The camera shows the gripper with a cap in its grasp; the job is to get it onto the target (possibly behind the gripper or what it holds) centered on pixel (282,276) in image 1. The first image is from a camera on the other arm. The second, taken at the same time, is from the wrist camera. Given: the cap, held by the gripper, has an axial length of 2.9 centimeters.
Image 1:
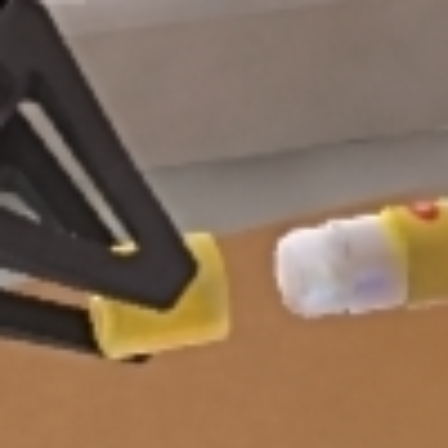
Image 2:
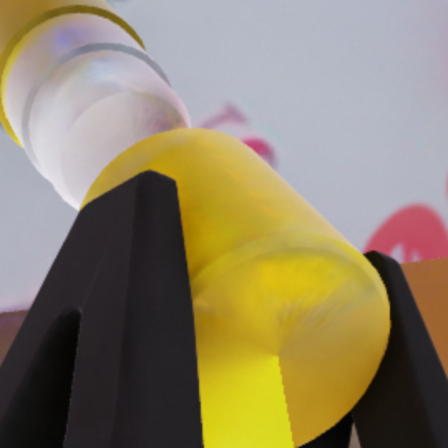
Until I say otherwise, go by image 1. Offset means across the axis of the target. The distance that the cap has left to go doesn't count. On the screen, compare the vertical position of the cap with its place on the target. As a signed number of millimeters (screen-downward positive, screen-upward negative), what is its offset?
-1 mm
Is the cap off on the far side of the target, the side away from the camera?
Yes
